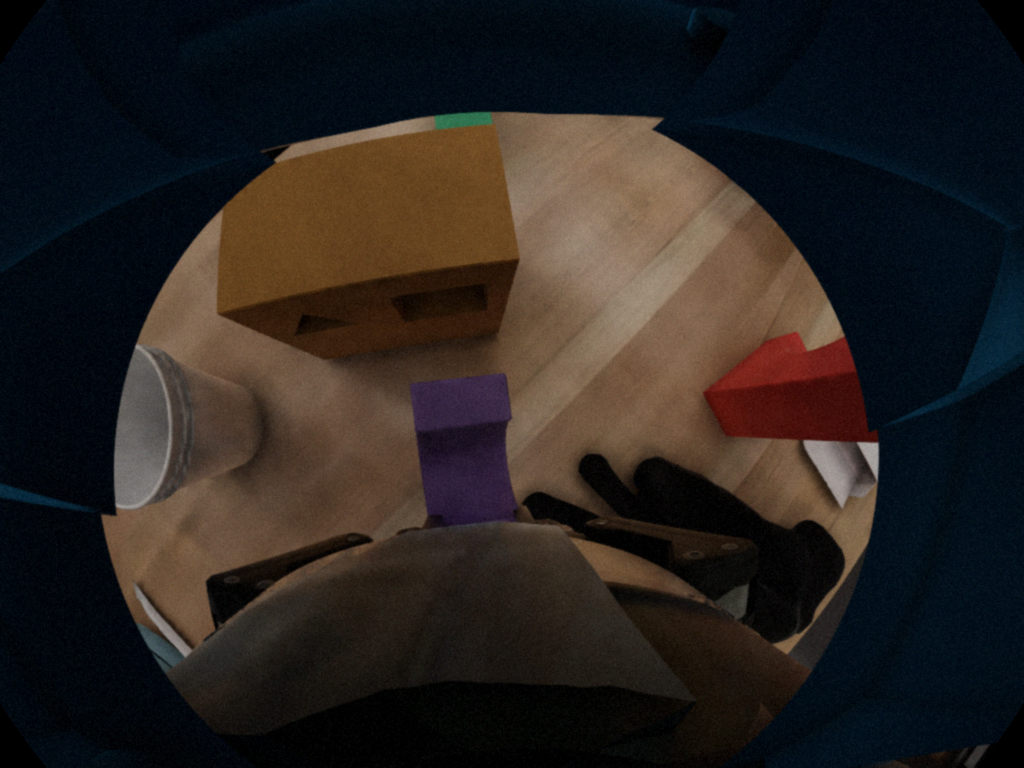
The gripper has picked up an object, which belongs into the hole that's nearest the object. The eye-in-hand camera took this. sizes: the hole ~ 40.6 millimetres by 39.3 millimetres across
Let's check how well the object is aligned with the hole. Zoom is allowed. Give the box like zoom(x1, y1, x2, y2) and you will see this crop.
zoom(210, 230, 630, 650)
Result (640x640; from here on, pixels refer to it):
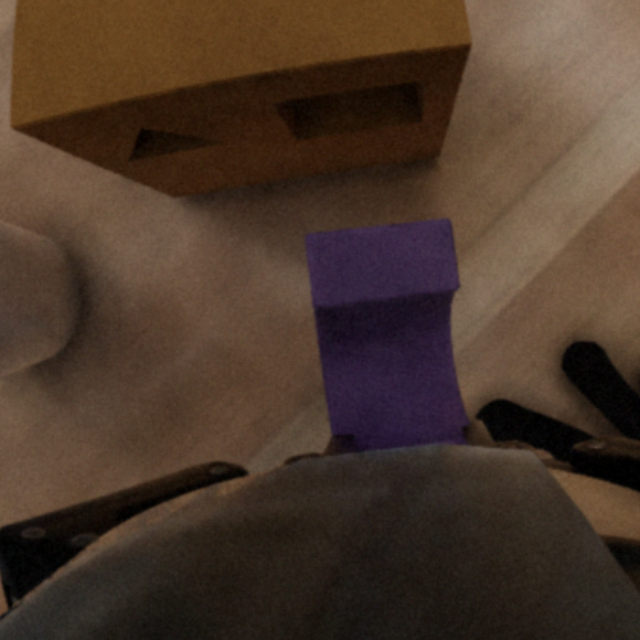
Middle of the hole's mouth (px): [354, 113]
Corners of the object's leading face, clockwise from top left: [304, 233], [452, 216], [425, 233], [306, 246]
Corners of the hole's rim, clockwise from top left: [271, 103], [427, 80], [421, 122], [297, 140]
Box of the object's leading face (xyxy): [304, 216, 452, 246]
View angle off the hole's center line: 74°
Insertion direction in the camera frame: [-0.15, -0.99, 0.07]
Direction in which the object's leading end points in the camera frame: [-0.13, -0.99, 0.08]
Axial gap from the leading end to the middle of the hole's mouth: 33.4 mm
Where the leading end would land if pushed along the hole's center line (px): [356, 118]
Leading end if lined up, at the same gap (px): [370, 231]
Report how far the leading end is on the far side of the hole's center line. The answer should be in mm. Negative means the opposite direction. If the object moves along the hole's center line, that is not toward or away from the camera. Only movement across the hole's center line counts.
+5.9
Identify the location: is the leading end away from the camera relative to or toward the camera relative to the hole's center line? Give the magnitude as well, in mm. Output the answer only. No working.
5.9 mm away
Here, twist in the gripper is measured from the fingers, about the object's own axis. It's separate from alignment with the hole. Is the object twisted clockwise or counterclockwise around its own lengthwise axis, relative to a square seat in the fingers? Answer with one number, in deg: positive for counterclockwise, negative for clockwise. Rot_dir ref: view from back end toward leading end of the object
-8
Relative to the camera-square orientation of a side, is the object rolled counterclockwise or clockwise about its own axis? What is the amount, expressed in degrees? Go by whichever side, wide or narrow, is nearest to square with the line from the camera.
6° clockwise
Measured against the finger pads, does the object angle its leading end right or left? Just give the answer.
Left
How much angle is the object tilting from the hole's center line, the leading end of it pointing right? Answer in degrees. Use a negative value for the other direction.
+1
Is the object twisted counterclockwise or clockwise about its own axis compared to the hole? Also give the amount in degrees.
8° clockwise
